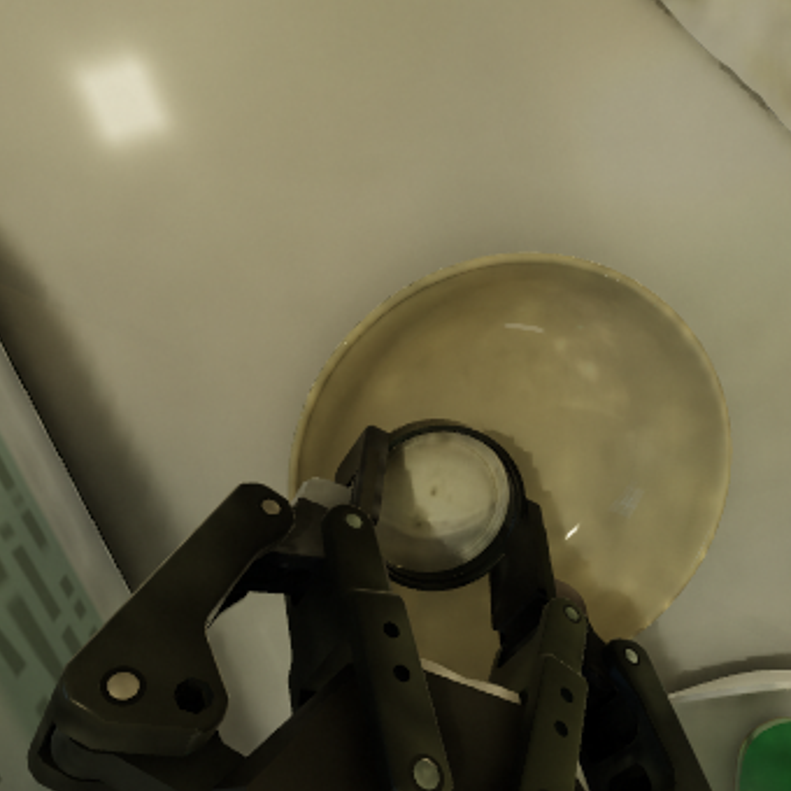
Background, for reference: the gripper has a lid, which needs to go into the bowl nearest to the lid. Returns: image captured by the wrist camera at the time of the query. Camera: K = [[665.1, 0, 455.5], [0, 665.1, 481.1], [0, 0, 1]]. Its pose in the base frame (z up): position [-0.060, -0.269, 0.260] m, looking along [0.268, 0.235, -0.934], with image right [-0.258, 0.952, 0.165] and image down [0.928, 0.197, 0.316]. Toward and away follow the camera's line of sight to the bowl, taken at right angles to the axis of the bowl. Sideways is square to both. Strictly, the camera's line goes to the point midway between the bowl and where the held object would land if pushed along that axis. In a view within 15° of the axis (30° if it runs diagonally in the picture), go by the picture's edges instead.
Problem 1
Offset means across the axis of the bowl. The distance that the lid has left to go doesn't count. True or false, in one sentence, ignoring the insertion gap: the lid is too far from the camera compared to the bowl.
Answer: False, it is not too far from the camera.
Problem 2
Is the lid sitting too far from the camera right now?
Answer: No
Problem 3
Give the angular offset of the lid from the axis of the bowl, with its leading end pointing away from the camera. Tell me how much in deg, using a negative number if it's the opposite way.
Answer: 1
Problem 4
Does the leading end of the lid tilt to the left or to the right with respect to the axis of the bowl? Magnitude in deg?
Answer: Left, 5 degrees
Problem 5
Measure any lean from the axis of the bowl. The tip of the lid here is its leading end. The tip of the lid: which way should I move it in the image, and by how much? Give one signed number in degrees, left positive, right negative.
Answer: -5°
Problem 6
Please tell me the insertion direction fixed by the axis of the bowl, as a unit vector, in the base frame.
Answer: [0.00, 0.00, -1.00]
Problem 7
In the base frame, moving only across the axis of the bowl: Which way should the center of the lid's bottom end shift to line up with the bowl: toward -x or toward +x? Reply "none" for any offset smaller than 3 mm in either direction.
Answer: -x
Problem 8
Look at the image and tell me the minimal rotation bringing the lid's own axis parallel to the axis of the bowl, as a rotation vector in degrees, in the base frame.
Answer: [3, 4, 0]
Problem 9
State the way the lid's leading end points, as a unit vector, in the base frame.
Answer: [0.07, -0.06, -1.00]
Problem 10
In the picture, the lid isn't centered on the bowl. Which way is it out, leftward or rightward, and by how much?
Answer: Leftward, 24.4 mm
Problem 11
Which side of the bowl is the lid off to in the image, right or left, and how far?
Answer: Left, 24.4 mm
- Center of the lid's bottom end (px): (433,498)
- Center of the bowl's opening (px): (521,492)
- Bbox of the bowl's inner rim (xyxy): [297, 262, 724, 678]
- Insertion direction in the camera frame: [-0.17, -0.32, 0.93]
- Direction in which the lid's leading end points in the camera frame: [-0.24, -0.26, 0.94]
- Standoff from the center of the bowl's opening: 5.0 mm
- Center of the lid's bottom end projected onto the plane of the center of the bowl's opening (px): (430,493)
